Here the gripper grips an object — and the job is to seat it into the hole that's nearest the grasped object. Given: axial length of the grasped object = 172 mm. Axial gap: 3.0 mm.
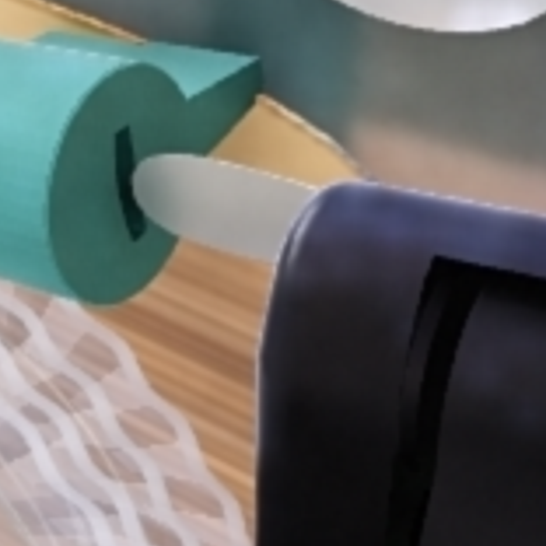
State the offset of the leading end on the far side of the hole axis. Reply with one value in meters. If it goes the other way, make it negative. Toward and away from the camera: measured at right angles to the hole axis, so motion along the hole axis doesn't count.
-0.003
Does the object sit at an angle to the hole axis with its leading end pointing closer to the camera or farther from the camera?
closer
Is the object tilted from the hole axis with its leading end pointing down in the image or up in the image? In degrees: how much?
0.0°
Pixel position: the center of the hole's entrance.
(128,186)
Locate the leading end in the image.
(133,186)
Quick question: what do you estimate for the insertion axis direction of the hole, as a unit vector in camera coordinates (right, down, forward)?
[-0.83, -0.21, 0.53]
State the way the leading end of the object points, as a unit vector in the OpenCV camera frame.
[-0.87, -0.21, 0.44]
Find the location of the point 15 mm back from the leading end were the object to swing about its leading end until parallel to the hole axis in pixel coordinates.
(216,205)
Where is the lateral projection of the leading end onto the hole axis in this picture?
(144,190)
